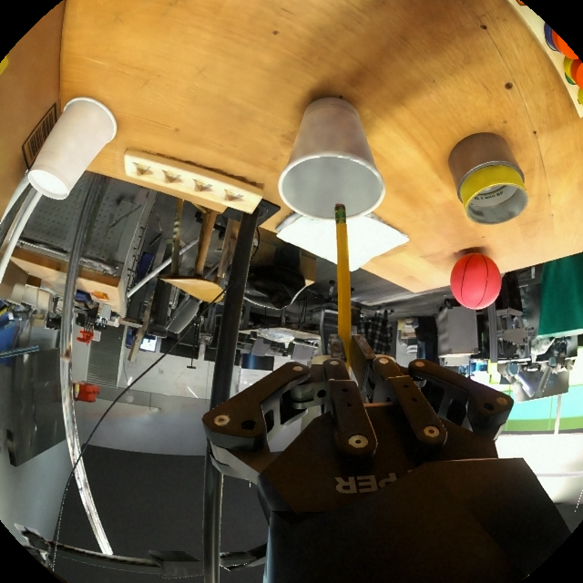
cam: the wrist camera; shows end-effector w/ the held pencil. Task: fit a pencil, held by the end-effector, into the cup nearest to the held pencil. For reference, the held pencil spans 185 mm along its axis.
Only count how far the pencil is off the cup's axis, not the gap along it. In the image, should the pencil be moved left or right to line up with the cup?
Left

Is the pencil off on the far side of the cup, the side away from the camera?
No

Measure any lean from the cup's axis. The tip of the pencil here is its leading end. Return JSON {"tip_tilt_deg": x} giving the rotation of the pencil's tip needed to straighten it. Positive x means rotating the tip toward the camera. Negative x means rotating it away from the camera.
{"tip_tilt_deg": -6}

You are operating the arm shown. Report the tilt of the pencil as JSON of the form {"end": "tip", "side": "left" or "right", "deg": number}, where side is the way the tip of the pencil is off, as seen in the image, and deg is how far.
{"end": "tip", "side": "left", "deg": 4}

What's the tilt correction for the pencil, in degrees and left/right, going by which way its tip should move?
4° right
